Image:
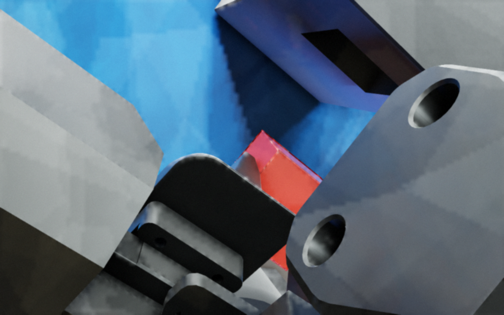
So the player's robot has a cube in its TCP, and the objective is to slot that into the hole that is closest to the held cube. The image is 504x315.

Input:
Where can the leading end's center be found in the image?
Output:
(302, 165)
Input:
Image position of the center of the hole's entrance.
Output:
(353, 64)
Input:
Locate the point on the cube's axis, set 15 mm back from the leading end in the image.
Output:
(274, 197)
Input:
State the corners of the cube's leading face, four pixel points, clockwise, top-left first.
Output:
(261, 129), (321, 177), (346, 204), (279, 149)
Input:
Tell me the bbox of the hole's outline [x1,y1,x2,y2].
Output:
[300, 28, 411, 98]
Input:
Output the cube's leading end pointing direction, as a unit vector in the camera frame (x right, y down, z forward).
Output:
[0.64, -0.76, -0.11]
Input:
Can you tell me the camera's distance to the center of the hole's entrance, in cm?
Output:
16.8 cm
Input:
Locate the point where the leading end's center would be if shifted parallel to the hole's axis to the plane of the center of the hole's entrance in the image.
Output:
(358, 89)
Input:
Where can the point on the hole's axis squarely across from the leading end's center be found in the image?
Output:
(289, 149)
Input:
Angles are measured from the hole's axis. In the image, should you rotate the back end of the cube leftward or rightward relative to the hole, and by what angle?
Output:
Rightward, 3.5°
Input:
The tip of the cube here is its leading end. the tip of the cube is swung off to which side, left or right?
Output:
right
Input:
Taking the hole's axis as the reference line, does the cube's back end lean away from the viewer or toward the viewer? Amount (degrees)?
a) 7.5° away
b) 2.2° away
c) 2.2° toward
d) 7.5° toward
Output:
a
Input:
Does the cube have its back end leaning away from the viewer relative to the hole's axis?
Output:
yes
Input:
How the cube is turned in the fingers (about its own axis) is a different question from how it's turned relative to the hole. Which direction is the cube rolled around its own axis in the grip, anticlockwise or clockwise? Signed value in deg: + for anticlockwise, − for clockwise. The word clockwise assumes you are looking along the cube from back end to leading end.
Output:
0.7
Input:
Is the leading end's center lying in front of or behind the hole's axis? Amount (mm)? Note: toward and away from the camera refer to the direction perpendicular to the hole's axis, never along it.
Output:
behind, 21.1 mm
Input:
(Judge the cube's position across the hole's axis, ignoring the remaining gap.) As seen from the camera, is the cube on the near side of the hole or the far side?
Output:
far
